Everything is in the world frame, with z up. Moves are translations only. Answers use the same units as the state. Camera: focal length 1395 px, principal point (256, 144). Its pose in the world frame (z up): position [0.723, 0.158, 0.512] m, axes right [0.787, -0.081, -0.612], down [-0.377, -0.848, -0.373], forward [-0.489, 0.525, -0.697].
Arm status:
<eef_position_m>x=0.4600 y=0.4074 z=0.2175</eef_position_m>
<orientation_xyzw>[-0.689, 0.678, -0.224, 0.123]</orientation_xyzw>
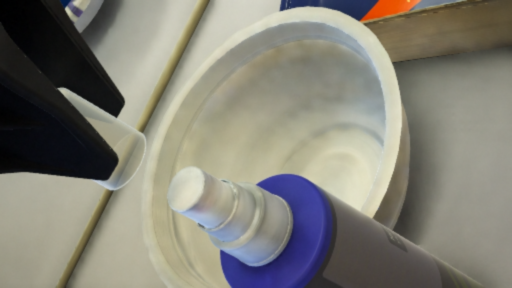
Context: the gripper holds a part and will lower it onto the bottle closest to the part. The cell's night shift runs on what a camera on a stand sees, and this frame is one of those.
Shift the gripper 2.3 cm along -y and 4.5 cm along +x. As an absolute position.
x=0.5050 y=0.3844 z=0.2175

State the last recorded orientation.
[-0.689, 0.678, -0.224, 0.123]
